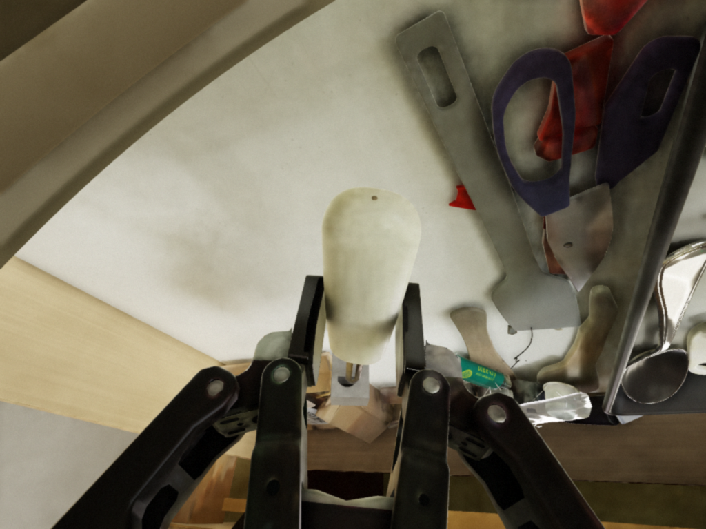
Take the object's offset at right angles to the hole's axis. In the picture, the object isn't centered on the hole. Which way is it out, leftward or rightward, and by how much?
Rightward, 3.6 mm
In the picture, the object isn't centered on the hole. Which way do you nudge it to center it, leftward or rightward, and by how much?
Leftward, 3.6 mm
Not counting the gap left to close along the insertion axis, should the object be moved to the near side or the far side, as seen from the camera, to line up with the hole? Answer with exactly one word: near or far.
far
